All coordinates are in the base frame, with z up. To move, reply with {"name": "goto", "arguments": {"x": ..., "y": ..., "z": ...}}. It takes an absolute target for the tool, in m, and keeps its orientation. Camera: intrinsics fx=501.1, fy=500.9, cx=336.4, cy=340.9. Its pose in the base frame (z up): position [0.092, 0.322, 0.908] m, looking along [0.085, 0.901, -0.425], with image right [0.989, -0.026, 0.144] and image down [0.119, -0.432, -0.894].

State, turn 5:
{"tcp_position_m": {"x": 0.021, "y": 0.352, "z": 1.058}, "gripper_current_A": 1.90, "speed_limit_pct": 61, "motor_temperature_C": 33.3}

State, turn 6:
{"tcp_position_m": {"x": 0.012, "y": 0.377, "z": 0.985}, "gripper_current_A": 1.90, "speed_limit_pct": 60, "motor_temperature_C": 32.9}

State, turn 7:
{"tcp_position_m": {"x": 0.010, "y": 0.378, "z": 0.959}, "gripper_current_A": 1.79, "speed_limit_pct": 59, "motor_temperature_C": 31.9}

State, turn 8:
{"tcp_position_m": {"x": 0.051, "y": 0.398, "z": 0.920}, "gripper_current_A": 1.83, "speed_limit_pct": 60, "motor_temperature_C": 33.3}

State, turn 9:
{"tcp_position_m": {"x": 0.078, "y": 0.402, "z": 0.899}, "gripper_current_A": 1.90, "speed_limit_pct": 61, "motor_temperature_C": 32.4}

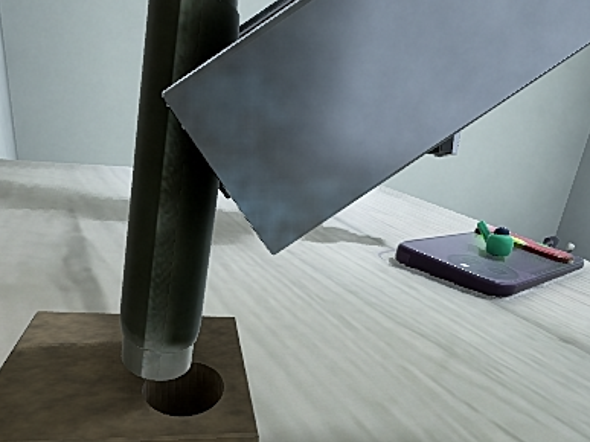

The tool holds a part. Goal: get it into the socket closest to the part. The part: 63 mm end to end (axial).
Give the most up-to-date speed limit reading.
61%
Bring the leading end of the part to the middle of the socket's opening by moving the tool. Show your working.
Now at {"x": 0.078, "y": 0.402, "z": 0.899}
Move by {"x": 0.005, "y": -0.001, "z": -0.004}
x: 0.078 + 0.005 = 0.083
y: 0.402 - 0.001 = 0.401
z: 0.899 - 0.004 = 0.895
So: {"name": "goto", "arguments": {"x": 0.083, "y": 0.401, "z": 0.895}}
